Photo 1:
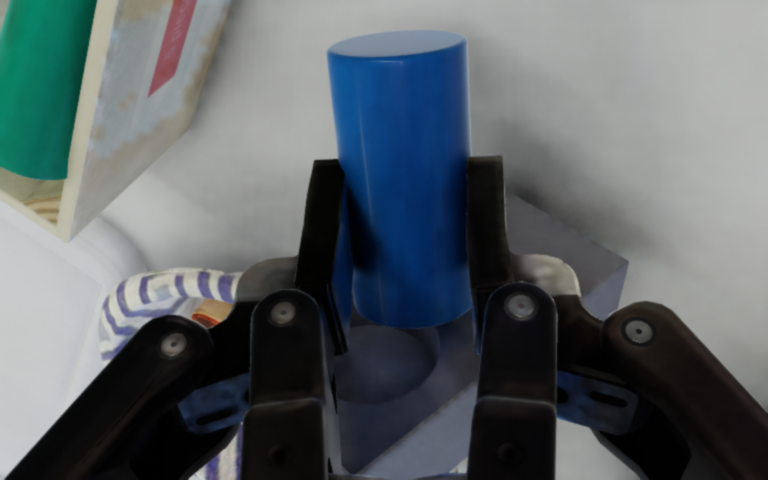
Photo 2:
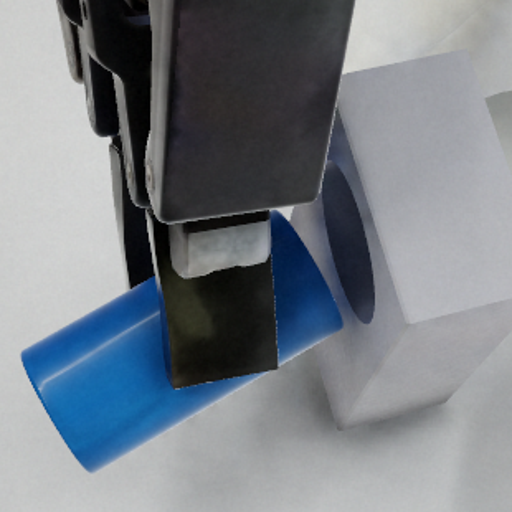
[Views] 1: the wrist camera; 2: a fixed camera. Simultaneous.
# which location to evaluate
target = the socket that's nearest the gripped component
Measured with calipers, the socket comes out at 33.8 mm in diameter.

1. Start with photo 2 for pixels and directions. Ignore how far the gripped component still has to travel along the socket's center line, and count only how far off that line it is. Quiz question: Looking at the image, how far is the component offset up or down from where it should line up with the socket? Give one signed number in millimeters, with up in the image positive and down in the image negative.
-3 mm

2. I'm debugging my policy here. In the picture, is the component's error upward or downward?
Downward

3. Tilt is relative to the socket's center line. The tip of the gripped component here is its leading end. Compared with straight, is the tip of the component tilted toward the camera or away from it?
The tip is tilted 4° toward the camera.

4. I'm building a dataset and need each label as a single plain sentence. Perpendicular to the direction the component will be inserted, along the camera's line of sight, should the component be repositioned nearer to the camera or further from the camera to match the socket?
It should be repositioned nearer to the camera.

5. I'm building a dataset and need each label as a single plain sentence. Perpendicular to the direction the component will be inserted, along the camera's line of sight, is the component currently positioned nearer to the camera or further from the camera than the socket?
It is positioned further from the camera.

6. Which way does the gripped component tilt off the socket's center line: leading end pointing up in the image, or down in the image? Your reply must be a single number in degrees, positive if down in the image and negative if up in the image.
-16

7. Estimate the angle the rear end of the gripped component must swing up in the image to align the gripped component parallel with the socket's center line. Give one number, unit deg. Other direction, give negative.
16
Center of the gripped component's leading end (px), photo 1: (415, 298)
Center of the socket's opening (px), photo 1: (367, 344)
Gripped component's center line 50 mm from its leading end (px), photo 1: (399, 90)
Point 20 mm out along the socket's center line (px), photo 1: (364, 282)
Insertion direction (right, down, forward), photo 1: [0.02, 0.76, 0.65]
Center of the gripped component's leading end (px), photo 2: (309, 268)
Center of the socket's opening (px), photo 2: (347, 242)
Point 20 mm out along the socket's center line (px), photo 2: (251, 265)
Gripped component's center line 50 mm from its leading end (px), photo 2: (98, 389)
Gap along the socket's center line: 6 mm
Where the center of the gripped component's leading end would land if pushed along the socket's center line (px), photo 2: (336, 261)
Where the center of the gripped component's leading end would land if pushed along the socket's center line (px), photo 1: (414, 315)
